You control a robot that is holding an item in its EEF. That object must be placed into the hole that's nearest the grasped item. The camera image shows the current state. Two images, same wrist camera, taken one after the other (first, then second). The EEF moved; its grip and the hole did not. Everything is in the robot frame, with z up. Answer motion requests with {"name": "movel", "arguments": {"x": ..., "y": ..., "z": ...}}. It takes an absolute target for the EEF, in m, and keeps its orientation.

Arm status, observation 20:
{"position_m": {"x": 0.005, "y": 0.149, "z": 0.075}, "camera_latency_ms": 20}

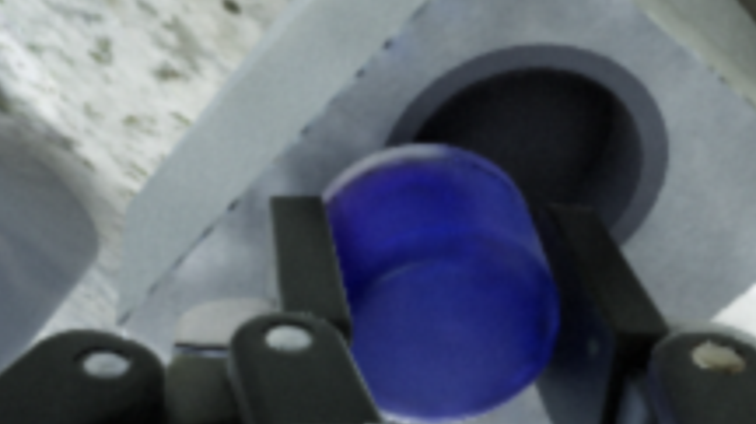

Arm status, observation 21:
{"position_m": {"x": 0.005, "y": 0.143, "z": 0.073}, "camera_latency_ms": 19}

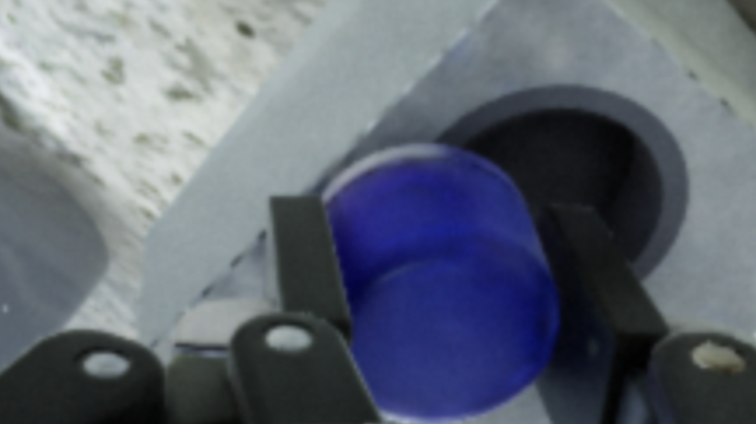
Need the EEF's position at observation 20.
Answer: {"x": 0.005, "y": 0.149, "z": 0.075}
